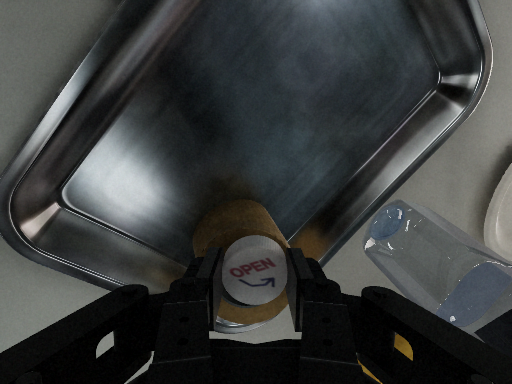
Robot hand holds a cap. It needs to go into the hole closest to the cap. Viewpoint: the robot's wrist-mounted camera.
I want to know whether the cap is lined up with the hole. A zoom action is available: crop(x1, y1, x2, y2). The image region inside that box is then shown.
crop(160, 170, 350, 360)
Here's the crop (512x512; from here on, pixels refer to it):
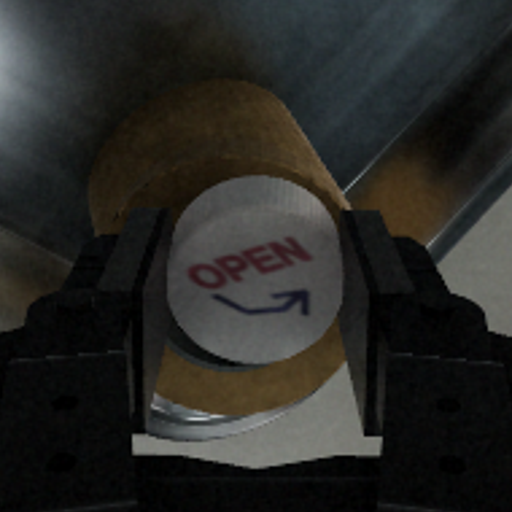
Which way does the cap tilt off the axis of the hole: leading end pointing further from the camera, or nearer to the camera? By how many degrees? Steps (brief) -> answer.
Leading end at [255, 253]
10 mm back along its center line: [254, 280]
If it were straight, that would be at [255, 275]
The difference has a component of 4.5 px further from the camera
At about 5.33 px/mm, that's 4.5 / 5.33 = 0.8 mm
Its rear end leans asin(0.8 / 10) = 5° that way, so its leading end points nearer to the camera
Answer: 5° nearer
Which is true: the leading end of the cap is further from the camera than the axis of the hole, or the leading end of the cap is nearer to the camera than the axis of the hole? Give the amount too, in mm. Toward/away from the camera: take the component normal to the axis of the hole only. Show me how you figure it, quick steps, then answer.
Leading end at [255, 253], hole at [232, 290]
Gap along the axis ≈ 12.8 mm
Pushed straight in, it lands at [254, 228]
Its miss has a component of 61.7 px nearer to the camera
Scale that way ≈ 4.63 px/mm
Offset = 61.7 / 4.63 = 13.3 mm
Answer: 13.3 mm nearer
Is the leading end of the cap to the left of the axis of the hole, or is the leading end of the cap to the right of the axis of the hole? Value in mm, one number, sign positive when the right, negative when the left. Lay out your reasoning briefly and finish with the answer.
Leading end at [255, 253], hole at [232, 290]
Gap along the axis ≈ 12.8 mm
Pushed straight in, it lands at [254, 228]
Its miss has a component of 21.1 px to the right
Scale that way ≈ 4.9 px/mm
Offset = 21.1 / 4.9 = 4.3 mm
Answer: 4.3
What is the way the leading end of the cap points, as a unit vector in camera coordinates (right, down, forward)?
[0.01, -0.25, 0.97]
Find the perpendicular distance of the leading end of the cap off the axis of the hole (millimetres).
14.0
